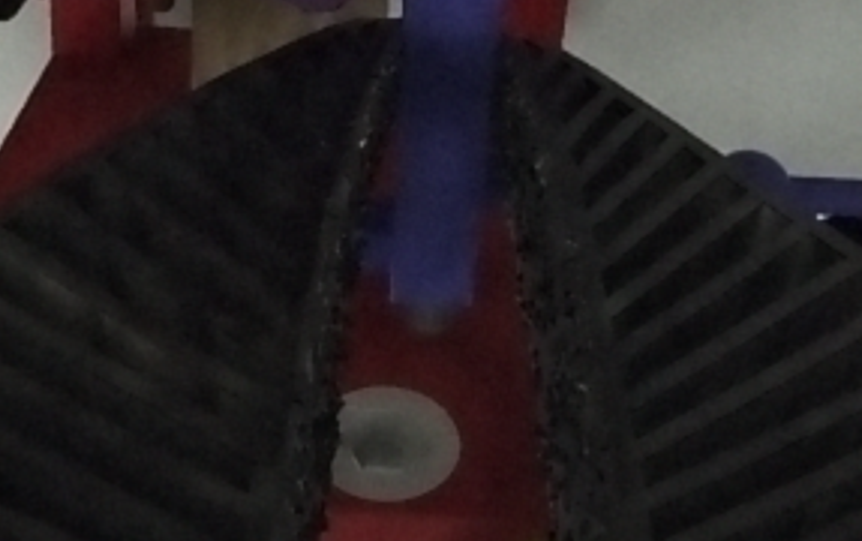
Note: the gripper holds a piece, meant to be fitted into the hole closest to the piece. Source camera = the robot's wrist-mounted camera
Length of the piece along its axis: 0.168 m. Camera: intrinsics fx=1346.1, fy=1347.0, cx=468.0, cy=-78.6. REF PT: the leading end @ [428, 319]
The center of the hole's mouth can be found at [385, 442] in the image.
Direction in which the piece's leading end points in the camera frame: [-0.06, 0.78, 0.62]
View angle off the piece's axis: 35°
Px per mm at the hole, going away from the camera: 7.7
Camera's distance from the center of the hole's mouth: 14.5 cm
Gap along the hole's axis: 9 mm
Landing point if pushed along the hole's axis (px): [421, 389]
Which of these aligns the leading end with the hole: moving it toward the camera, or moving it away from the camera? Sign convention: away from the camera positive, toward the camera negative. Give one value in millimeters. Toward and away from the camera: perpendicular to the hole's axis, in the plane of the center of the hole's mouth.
-8
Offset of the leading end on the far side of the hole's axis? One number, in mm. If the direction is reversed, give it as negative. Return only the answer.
8
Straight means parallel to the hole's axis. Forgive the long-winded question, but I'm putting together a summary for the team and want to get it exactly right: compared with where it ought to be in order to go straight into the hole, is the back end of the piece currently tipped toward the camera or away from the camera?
Toward
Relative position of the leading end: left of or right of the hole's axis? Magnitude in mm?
Right, 3 mm
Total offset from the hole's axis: 8 mm
